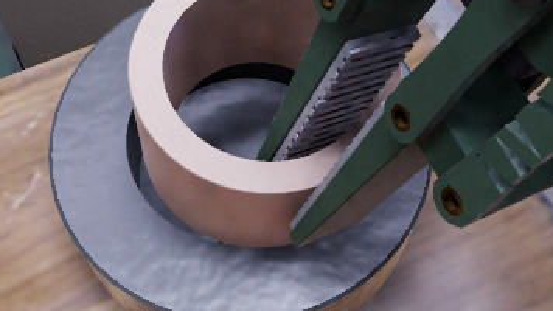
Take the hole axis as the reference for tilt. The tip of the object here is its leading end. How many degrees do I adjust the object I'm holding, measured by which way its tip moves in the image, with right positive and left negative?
4°
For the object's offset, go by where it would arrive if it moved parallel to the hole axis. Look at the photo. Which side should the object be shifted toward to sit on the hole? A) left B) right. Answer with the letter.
A
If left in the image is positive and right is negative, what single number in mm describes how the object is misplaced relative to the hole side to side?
-5.3 mm
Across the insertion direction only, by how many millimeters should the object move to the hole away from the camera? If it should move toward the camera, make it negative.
+4.4 mm
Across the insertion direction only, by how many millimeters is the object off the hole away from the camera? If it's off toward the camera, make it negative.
-4.4 mm
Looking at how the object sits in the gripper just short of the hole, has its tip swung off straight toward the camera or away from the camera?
Its tip has swung 2° away from the camera.
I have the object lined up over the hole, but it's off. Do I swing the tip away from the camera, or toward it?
Toward the camera.
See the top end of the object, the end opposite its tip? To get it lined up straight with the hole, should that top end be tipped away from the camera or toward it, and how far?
Away from the camera, 2 degrees.
